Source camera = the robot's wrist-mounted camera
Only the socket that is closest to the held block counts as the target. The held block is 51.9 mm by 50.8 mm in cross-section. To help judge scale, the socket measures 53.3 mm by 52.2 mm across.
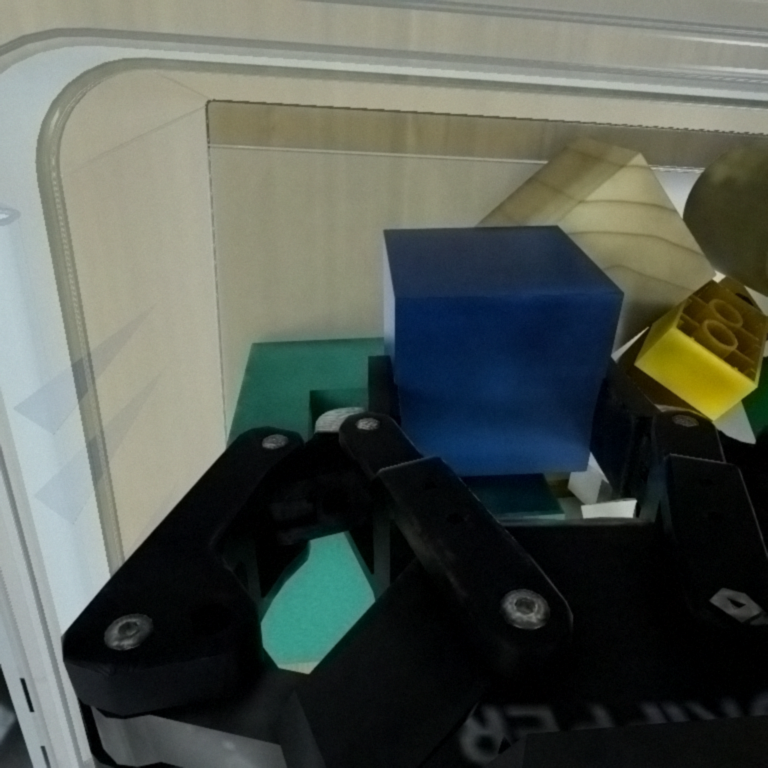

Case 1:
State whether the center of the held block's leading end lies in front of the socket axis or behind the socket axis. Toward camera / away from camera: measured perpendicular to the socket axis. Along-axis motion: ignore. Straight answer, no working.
In front

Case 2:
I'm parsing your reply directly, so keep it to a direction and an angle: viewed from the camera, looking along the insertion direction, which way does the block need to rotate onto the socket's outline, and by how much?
counterclockwise 2°

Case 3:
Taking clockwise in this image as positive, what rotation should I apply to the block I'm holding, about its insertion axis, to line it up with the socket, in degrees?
-2°

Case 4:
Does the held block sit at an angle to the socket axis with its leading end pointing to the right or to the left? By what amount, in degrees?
0°

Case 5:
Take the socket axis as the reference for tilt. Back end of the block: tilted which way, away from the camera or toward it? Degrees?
Toward the camera, 4°

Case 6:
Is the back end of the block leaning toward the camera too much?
Yes

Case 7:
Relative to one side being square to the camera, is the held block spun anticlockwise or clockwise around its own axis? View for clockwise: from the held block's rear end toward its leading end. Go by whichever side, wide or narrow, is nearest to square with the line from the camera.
Anticlockwise
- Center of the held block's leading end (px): x=474, y=421
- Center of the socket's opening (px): x=392, y=424
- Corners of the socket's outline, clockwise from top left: x=309, y=390, x=459, y=382, x=496, y=467, x=306, y=479
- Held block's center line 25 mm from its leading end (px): x=480, y=348
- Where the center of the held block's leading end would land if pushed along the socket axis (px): x=473, y=435
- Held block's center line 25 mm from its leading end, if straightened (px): x=479, y=346
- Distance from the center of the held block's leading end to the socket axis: 25.5 mm
